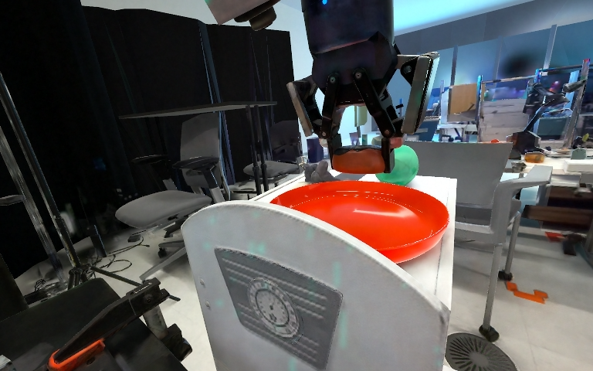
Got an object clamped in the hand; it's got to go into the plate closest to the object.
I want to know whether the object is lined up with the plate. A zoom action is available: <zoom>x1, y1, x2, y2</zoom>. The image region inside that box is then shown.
<zoom>180, 40, 510, 370</zoom>
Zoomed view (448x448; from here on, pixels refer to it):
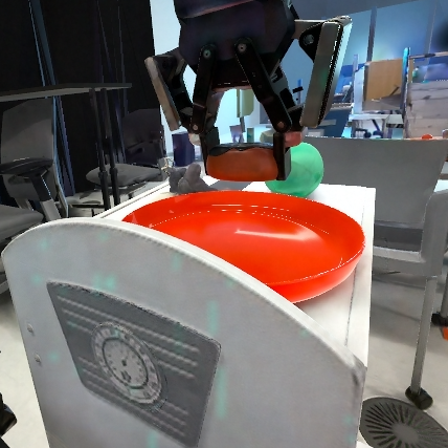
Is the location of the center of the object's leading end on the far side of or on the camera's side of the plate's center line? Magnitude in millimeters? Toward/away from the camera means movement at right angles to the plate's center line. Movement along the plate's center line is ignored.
22.0 mm to the far side
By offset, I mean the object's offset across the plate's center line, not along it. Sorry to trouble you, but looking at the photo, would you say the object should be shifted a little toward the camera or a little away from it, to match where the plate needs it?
toward
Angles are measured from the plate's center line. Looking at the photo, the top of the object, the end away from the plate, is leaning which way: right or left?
right
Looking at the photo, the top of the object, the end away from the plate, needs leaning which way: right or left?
left
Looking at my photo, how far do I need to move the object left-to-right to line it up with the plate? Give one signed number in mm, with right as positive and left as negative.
-11.6 mm
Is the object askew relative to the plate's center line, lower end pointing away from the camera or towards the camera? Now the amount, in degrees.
8° towards
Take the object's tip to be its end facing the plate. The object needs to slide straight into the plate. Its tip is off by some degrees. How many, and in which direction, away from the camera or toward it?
8 degrees, toward the camera.
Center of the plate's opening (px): (229, 223)
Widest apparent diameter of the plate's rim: 245 px
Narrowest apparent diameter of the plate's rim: 96 px
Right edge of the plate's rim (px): (355, 224)
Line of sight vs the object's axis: 83°
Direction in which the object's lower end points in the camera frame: [0.01, 0.98, 0.18]
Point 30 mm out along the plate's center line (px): (228, 187)
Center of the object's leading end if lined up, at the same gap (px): (228, 185)
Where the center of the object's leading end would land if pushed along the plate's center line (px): (244, 213)
